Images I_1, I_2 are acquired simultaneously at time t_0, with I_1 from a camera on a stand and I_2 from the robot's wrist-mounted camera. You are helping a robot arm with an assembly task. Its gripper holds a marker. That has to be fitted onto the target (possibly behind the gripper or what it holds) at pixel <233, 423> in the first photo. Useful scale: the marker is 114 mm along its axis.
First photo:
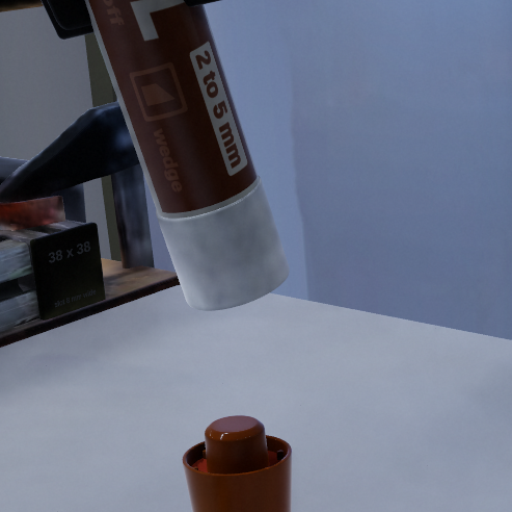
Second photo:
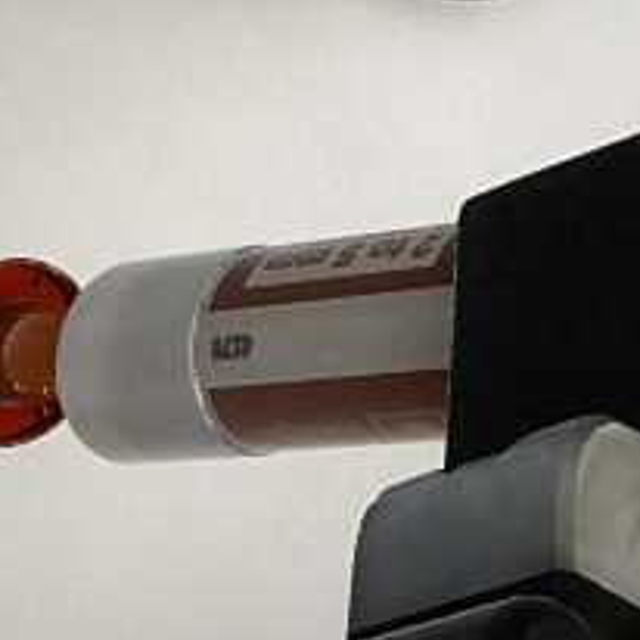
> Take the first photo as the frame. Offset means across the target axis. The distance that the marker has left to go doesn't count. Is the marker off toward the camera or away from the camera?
away from the camera

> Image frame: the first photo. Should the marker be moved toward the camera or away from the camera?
toward the camera

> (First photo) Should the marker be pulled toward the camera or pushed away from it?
pulled

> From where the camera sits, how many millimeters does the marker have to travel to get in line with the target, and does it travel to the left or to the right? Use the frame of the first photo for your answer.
3 mm, to the left

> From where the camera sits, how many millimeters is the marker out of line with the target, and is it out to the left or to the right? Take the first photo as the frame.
3 mm, to the right

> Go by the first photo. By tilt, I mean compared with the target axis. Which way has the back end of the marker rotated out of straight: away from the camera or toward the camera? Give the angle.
Toward the camera, 6°

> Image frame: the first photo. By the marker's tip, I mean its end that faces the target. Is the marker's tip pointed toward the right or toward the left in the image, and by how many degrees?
Toward the right, 12°

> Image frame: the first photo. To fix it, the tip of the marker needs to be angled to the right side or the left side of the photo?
It needs to be angled to the left side.

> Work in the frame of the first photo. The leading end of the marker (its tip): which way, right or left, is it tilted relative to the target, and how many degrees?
Right, 12°
